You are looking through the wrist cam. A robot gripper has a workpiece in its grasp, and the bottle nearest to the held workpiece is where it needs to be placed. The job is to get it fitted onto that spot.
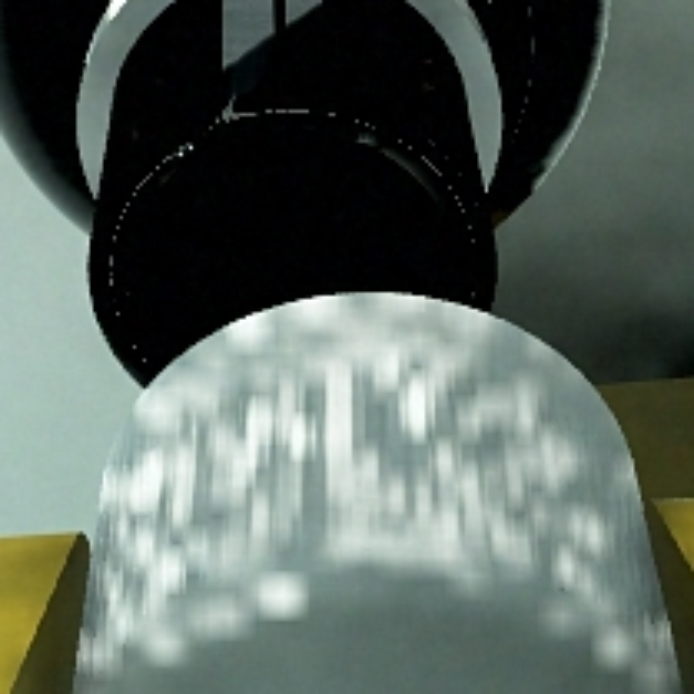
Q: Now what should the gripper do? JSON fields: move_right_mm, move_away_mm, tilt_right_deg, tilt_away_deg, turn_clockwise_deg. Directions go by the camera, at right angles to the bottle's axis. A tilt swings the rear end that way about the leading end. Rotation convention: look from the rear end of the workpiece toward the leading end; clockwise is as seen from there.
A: {"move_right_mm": -3.5, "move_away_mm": -5.9, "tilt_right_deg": 1, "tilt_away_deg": -1, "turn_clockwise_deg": 0}
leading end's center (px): x=368, y=514
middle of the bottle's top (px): x=292, y=274
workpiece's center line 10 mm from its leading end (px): x=373, y=654
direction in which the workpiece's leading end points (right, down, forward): [0.01, -0.44, 0.90]
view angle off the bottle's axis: 31.6°
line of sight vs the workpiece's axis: 39.6°
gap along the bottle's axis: 14.1 mm
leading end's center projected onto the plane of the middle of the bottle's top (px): x=357, y=358
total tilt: 1.7°
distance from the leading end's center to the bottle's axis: 6.8 mm
